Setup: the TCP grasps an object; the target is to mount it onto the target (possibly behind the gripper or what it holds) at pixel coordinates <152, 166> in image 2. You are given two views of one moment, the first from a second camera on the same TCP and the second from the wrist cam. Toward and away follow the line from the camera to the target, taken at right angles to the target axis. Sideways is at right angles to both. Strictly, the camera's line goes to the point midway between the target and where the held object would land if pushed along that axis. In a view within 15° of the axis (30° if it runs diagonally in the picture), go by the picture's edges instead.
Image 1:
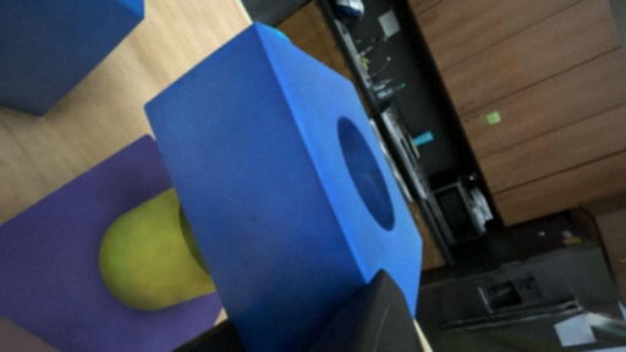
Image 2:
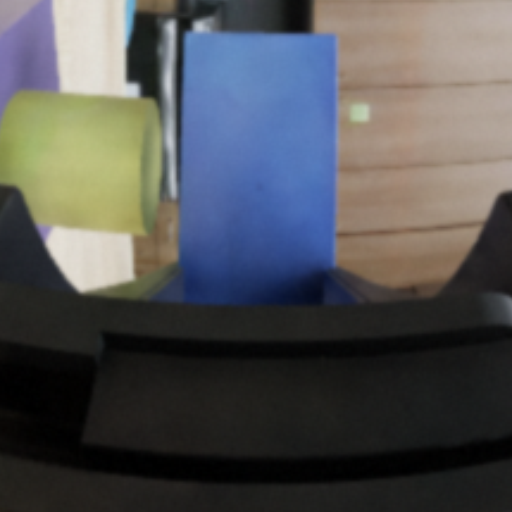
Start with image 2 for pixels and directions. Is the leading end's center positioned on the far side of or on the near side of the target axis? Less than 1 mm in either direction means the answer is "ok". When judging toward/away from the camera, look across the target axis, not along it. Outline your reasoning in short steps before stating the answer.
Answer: Image 2: leading end at [194, 170], target at [152, 166]
Image 1: leading end at [276, 209], target at [229, 223]
Let g be the gap along the axis, d the offset away from image 2's camera, and s the offset downward in image 2
s ≈ 0.6 mm
In image 2 it looks 12.1 mm out along the axis: 0.99 g + 0.15 d = 12.1
In image 1 it looks 16.5 mm out along the axis: 0.75 g + 0.65 d - 0.08 s = 16.5
Solving: g = 10.1 mm, d = 13.8 mm
Answer: Far side
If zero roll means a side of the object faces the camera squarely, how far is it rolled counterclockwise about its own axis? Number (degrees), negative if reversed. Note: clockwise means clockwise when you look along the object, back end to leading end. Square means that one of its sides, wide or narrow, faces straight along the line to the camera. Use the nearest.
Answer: 7
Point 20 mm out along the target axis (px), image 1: [277, 202]
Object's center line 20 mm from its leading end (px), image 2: [263, 172]
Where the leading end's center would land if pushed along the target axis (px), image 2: [159, 169]
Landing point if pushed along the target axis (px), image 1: [255, 219]
